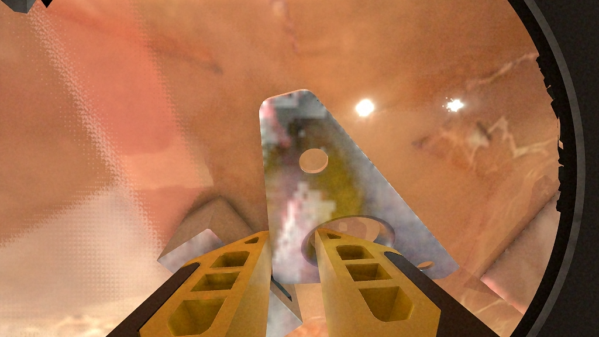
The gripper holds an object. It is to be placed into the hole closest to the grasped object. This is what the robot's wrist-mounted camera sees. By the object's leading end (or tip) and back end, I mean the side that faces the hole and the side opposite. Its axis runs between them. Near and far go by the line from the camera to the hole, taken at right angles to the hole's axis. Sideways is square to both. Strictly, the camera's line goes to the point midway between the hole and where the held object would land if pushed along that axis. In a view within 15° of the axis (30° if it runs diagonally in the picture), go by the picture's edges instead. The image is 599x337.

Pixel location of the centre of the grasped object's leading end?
(278, 280)
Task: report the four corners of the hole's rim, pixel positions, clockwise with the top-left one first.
(259, 262), (291, 295), (292, 302), (259, 268)
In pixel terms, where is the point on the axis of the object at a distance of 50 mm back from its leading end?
(351, 242)
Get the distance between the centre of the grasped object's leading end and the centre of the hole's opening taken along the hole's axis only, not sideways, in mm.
3.3 mm
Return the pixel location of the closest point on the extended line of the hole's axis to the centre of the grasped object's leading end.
(281, 280)
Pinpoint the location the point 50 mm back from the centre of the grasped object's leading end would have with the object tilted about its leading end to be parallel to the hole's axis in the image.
(351, 232)
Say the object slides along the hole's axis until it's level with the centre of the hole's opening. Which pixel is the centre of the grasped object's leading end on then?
(273, 284)
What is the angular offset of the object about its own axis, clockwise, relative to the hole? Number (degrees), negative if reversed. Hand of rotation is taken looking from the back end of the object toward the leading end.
-7
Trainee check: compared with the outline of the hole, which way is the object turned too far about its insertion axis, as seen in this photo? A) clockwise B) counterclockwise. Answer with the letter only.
B
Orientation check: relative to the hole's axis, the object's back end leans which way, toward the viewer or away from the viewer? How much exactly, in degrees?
Toward, 24 degrees
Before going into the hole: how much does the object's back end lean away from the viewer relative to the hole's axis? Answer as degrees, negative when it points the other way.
-24
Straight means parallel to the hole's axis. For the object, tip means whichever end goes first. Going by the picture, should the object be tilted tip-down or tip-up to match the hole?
tip-down
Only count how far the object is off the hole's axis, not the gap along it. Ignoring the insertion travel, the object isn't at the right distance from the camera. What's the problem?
It's too close to the camera.
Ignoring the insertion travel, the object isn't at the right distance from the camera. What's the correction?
Move it farther from the camera.
